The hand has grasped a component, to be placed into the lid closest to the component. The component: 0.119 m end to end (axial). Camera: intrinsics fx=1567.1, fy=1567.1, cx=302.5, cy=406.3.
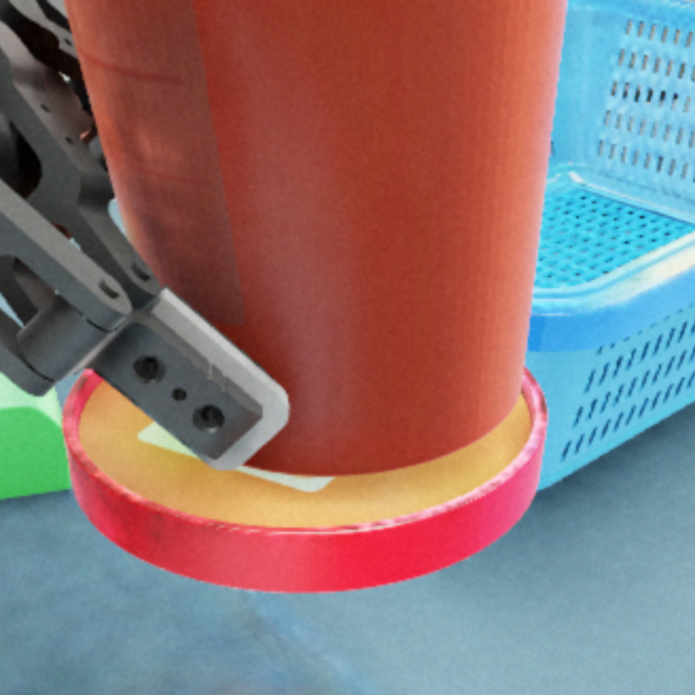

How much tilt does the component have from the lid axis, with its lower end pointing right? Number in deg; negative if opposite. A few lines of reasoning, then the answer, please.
Lower end at [346, 389]
50 mm back along its center line: [331, 191]
If it were straight, that would be at [346, 192]
The difference has a component of 14.2 px left
At about 4.48 px/mm, that's 14.2 / 4.48 = 3.2 mm
Its upper end leans asin(3.2 / 50) = 4° that way, so its lower end points right
Answer: 4
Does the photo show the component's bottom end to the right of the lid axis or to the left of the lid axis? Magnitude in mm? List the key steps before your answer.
Lower end at [346, 389], lid at [304, 400]
Gap along the axis ≈ 3.2 mm
Pushed straight in, it lands at [345, 400]
Its miss has a component of 41.5 px right
Scale that way ≈ 4.17 px/mm
Offset = 41.5 / 4.17 = 10.0 mm
Answer: right, 10.0 mm
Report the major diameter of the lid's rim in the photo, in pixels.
461 px
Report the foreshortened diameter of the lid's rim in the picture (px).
224 px
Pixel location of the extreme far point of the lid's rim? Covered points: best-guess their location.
[306, 302]
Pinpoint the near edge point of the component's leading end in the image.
[348, 479]
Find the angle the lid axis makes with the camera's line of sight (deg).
61 degrees
